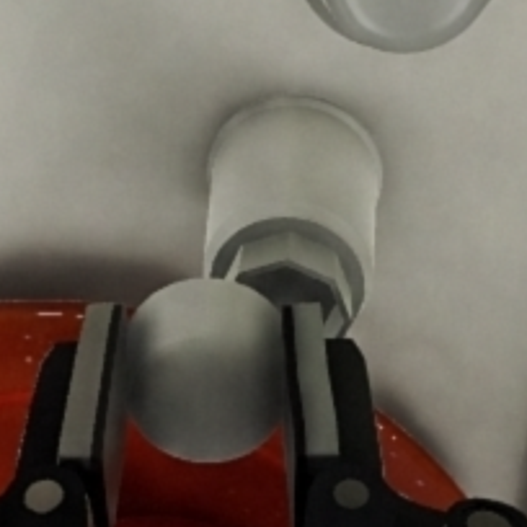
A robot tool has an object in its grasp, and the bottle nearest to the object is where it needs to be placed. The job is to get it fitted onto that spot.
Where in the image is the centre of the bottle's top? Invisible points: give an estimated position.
(284, 317)
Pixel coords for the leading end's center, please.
(207, 353)
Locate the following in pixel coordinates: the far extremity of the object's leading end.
(200, 423)
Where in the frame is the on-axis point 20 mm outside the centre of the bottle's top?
(280, 381)
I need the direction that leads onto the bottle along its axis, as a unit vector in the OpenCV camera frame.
[0.12, -0.39, 0.91]
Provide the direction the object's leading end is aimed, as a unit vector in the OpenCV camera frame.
[0.04, -0.35, 0.93]
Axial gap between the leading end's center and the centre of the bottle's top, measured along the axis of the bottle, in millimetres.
11 mm
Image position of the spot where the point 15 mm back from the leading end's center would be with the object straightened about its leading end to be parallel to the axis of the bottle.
(198, 404)
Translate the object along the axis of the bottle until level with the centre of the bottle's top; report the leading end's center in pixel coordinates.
(213, 320)
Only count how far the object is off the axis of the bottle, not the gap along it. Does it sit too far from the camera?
Yes.
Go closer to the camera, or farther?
Closer.
